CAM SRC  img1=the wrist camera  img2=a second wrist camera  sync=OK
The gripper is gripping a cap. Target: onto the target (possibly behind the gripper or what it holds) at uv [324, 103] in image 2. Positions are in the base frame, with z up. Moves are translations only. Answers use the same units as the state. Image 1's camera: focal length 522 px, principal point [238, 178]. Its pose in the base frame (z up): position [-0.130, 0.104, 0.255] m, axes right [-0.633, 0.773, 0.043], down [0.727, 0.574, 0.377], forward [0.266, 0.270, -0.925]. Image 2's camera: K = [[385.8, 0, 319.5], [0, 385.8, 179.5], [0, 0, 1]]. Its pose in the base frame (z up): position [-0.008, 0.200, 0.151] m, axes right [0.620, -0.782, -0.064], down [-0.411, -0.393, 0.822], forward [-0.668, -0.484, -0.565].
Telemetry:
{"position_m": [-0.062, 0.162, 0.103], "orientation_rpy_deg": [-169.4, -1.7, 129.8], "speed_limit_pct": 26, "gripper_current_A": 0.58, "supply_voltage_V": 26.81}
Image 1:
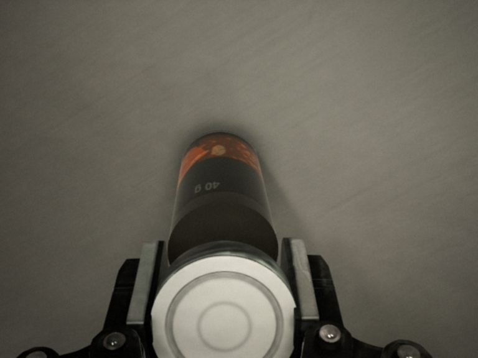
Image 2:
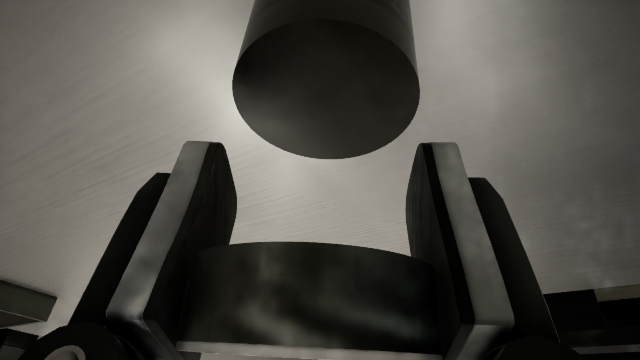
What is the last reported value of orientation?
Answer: [-169.4, -1.7, 129.8]
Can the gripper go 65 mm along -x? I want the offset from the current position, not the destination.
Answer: [-0.065, 0.000, 0.000]
